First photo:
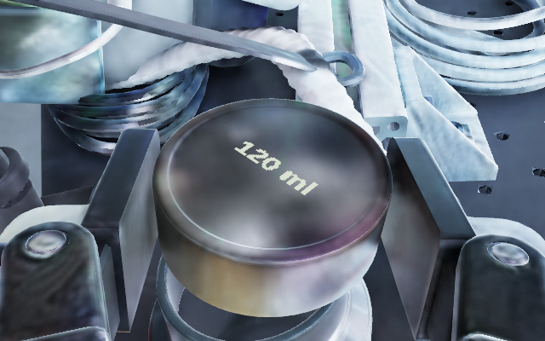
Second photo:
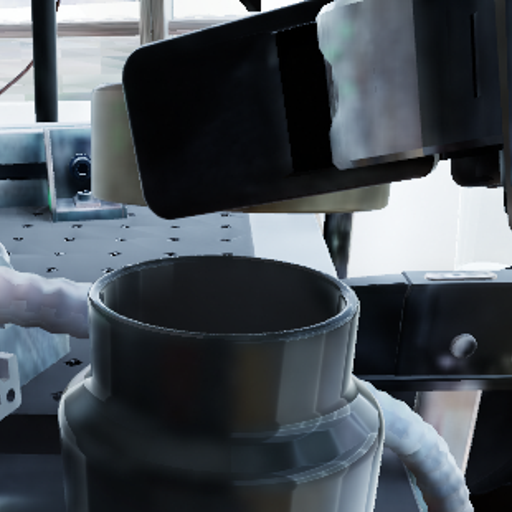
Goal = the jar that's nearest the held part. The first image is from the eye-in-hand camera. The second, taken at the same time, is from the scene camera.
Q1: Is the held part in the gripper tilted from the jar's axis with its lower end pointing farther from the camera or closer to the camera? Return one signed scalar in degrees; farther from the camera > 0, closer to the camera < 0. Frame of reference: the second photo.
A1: -8
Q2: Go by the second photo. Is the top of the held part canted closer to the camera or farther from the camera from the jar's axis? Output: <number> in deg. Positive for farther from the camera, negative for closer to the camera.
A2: 8
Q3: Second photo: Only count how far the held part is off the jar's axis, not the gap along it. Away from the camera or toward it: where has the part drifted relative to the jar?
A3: Away from it
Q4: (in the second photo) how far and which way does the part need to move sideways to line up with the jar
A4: 2.0 mm left
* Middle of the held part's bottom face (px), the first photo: (270, 222)
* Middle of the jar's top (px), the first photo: (251, 260)
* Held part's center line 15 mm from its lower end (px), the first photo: (274, 171)
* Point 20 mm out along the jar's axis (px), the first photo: (241, 201)
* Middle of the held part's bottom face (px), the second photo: (235, 200)
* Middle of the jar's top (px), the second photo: (220, 288)
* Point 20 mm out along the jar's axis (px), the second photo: (224, 164)
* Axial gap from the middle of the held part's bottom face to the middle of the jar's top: 13.3 mm
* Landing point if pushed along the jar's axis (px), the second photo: (232, 279)
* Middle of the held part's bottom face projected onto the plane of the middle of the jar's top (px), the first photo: (274, 260)
